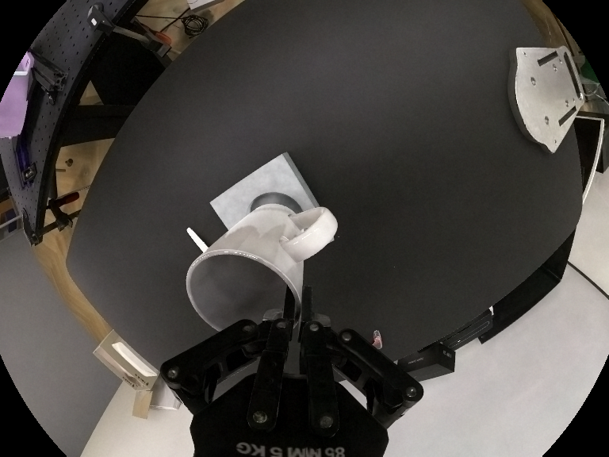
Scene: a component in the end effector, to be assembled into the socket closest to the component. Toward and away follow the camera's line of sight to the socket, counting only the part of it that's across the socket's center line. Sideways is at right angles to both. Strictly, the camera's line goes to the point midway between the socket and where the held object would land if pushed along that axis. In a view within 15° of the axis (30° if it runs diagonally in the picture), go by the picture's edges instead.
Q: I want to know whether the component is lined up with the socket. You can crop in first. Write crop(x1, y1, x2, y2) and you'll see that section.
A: crop(190, 170, 370, 350)
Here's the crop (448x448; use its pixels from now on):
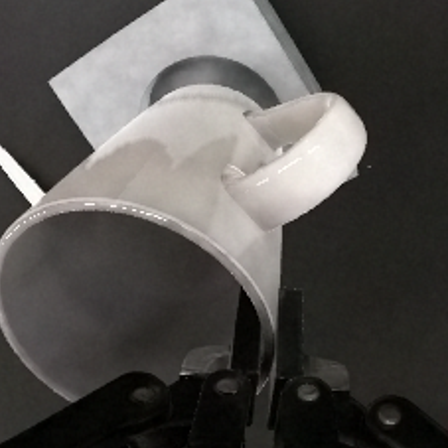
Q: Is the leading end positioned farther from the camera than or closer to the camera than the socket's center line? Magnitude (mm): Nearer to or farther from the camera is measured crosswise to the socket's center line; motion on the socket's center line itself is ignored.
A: farther, 7.0 mm
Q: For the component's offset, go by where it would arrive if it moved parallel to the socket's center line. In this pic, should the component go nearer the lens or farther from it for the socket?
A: Nearer
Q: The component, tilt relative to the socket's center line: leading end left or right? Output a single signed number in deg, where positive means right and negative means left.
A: 1
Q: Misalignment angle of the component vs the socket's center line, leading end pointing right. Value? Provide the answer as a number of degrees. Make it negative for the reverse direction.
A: 1
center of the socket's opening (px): (210, 130)
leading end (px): (209, 153)
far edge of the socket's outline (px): (181, 189)
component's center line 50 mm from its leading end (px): (185, 203)
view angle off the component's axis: 26°
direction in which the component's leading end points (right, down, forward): [0.08, -0.38, 0.92]
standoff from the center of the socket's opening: 8.5 mm
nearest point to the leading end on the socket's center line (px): (206, 136)
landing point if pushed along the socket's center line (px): (213, 146)
